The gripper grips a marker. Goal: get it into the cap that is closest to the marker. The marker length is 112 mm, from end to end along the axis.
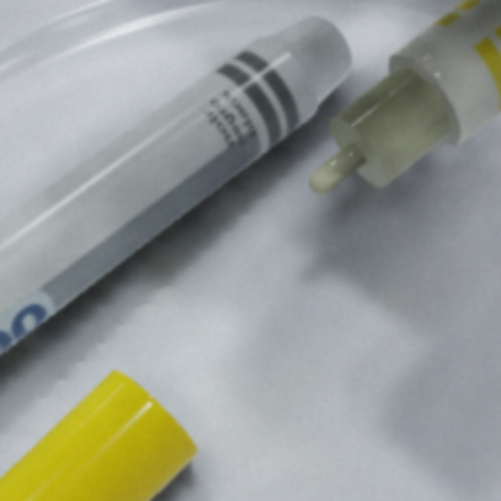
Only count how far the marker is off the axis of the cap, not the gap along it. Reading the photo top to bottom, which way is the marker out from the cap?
Toward the top

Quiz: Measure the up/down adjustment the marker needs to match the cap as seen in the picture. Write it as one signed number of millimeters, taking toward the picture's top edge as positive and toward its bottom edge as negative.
-6.5 mm

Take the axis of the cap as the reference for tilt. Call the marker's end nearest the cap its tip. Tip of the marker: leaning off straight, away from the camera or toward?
Away

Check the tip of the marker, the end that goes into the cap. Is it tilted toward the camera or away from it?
Away from it

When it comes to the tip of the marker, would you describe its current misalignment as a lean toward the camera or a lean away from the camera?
Away

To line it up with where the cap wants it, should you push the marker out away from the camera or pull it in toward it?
Push out

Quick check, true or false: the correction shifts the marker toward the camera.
False

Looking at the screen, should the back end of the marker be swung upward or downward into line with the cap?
upward
